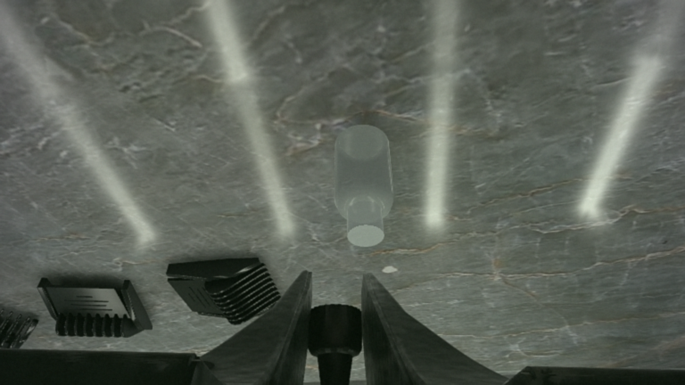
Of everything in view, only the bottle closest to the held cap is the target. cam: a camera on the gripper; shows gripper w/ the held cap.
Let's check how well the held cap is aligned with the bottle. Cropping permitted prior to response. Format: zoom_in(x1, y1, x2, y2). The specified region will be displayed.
zoom_in(210, 115, 480, 385)
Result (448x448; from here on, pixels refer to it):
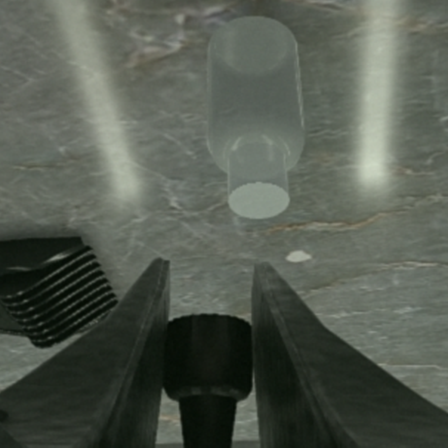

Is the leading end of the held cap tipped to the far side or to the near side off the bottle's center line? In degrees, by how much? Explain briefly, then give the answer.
If it were straight, the held cap would be seen about 62° from end-on
It's seen about 74° from end-on
Its back end leans 74 - 62 = 12° to the far side, so its leading end points to the near side
Final answer: 12 degrees to the near side

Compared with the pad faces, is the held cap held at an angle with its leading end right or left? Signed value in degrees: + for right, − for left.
-1

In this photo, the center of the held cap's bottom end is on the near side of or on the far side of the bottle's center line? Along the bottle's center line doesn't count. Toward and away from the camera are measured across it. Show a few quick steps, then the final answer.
Leading end at [208, 326], bottle at [258, 201]
Gap along the axis ≈ 23.4 mm
Pushed straight on, it lands at [209, 217]
Its miss has a component of 15.3 px to the far side
Scale that way ≈ 3.04 px/mm
Offset = 15.3 / 3.04 = 5.0 mm
Final answer: far side

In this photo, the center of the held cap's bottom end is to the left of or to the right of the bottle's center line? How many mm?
9.5 mm left
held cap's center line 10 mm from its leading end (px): [208, 384]
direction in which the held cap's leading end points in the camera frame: [0.00, -0.86, 0.50]
